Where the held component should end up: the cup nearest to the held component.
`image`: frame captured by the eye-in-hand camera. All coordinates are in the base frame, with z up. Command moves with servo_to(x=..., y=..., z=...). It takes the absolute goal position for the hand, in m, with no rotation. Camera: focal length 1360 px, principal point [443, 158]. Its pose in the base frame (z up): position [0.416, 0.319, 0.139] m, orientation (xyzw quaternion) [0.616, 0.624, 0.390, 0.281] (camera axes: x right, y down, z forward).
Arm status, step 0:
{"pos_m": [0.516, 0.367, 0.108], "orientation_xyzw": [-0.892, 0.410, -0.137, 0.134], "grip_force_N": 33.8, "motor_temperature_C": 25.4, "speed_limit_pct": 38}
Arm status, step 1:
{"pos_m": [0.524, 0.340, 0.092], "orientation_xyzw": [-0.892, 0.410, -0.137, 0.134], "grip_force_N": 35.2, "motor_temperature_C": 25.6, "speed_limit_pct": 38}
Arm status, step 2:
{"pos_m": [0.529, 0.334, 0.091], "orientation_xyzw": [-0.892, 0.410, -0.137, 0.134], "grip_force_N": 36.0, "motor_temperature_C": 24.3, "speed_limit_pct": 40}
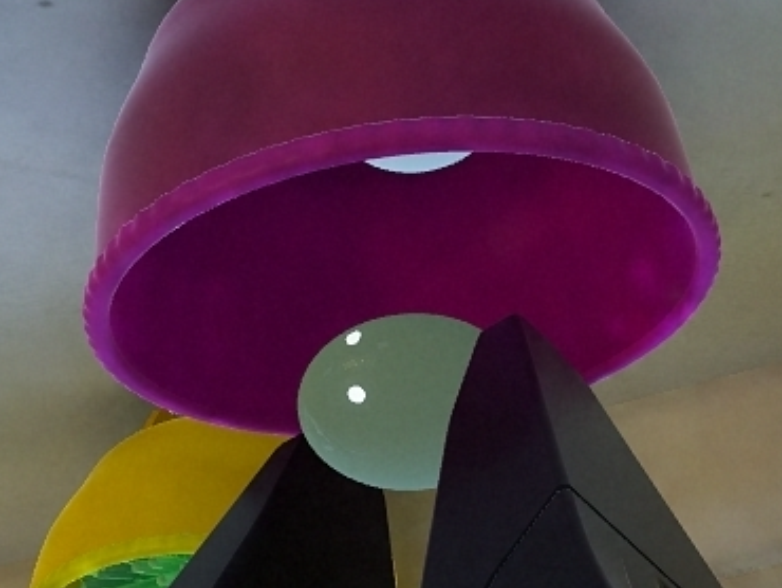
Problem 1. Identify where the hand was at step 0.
[0.516, 0.367, 0.108]

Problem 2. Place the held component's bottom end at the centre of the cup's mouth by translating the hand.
servo_to(x=0.530, y=0.335, z=0.085)
